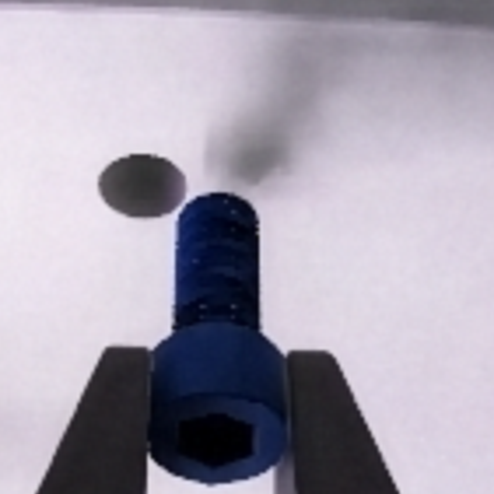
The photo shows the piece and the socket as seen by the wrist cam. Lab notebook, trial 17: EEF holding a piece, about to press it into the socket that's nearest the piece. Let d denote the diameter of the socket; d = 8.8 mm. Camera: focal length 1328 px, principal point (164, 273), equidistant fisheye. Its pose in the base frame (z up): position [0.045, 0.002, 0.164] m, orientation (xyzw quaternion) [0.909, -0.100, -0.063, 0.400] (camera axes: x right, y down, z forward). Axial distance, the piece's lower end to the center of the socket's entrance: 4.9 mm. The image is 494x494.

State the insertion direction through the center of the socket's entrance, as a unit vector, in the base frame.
[0.00, 0.00, -1.00]
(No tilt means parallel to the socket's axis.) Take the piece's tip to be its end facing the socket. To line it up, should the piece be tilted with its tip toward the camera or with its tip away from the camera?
Tilt it 4.4° with its tip toward the camera.
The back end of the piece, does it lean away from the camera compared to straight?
No
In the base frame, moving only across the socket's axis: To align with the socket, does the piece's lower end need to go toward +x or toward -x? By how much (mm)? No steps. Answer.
7.5 mm -x
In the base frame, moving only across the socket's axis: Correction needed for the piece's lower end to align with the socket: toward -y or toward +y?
+y
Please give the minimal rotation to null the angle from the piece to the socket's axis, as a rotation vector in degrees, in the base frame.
[4, -1, 0]
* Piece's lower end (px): (217, 219)
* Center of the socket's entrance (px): (143, 187)
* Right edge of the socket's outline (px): (187, 189)
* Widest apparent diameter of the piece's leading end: 83 px
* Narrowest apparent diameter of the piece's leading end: 62 px
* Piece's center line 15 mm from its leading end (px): (217, 327)
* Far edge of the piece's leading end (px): (215, 250)
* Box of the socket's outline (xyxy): [99, 155, 186, 218]
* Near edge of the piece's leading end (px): (219, 187)
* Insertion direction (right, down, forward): [0.03, -0.74, 0.67]
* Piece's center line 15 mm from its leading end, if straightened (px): (216, 336)
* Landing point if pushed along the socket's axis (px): (217, 185)
